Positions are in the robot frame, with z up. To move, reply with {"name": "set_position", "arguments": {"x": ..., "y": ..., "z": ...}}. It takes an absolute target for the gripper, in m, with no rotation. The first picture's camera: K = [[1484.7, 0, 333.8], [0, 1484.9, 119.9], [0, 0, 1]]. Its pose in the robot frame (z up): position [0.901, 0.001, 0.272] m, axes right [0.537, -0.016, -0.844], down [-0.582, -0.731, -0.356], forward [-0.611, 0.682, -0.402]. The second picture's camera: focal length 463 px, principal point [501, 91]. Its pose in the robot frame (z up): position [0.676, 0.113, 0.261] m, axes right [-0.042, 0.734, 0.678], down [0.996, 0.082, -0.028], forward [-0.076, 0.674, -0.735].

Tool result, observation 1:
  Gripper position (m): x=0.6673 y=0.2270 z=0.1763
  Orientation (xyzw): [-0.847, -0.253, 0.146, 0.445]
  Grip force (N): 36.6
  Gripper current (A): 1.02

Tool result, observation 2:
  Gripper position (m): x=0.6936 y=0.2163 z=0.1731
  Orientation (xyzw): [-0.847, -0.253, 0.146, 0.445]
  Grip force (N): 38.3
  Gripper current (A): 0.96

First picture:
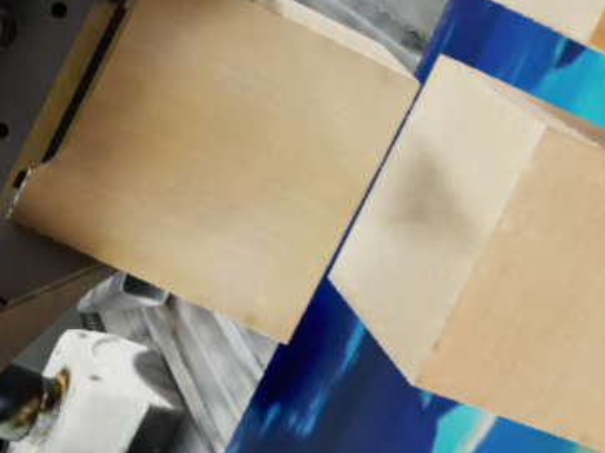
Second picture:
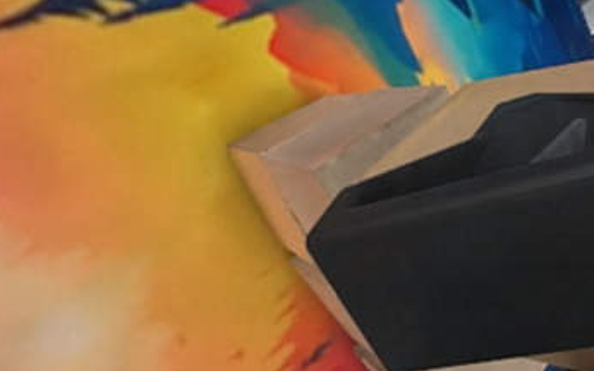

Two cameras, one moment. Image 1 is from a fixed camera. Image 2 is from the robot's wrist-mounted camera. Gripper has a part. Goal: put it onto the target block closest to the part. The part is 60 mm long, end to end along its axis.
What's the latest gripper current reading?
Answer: 0.96 A
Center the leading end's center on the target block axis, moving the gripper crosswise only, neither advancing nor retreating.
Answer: {"name": "set_position", "arguments": {"x": 0.6945, "y": 0.2185, "z": 0.1731}}
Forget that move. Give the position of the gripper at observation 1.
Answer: x=0.6673 y=0.2270 z=0.1763
